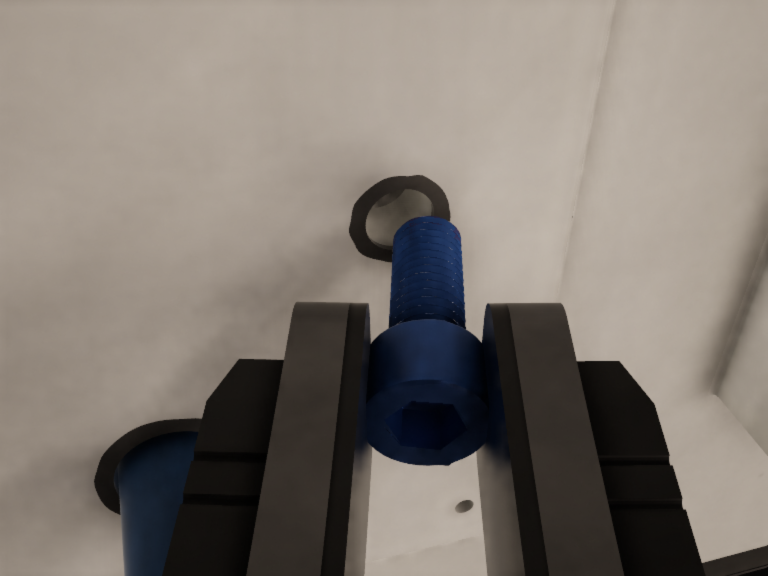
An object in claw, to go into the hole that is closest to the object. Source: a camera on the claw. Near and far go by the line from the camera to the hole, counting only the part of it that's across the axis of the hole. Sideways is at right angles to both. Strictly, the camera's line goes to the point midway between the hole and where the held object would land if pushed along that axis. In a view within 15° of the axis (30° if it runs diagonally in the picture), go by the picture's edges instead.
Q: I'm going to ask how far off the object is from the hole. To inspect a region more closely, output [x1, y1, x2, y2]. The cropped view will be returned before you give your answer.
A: [320, 80, 650, 410]
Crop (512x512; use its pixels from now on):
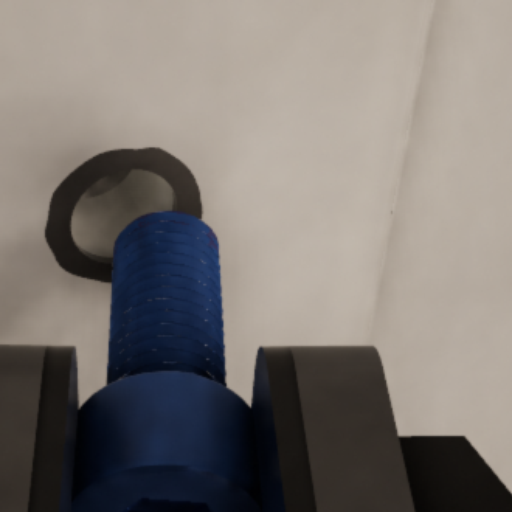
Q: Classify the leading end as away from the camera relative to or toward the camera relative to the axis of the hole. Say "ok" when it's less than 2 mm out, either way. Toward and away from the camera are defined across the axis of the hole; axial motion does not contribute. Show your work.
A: Leading end at (166, 249), hole at (124, 217)
Gap along the axis ≈ 4.3 mm
Pushed straight in, it lands at (148, 218)
Its miss has a component of 13.3 px away from the camera
Scale that way ≈ 9.92 px/mm
Offset = 13.3 / 9.92 = 1.3 mm
So: ok
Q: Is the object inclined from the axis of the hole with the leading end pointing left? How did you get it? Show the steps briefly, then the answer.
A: Leading end at (166, 249)
20 mm back along its center line: (164, 435)
If it were straight, that would be at (263, 418)
The difference has a component of 94.8 px left
At about 15.23 px/mm, that's 94.8 / 15.23 = 6.2 mm
Its tail end leans asin(6.2 / 20) = 18° that way, so its leading end points right
So: No
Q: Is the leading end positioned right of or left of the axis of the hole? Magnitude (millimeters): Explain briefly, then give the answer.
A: Leading end at (166, 249), hole at (124, 217)
Gap along the axis ≈ 4.3 mm
Pushed straight in, it lands at (148, 218)
Its miss has a component of 20.3 px right
Scale that way ≈ 12.61 px/mm
Offset = 20.3 / 12.61 = 1.6 mm
So: Right, 1.6 mm
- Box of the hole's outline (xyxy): [71, 169, 177, 262]
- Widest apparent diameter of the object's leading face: 106 px
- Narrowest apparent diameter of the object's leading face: 83 px
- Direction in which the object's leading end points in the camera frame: [0.04, -0.65, 0.76]
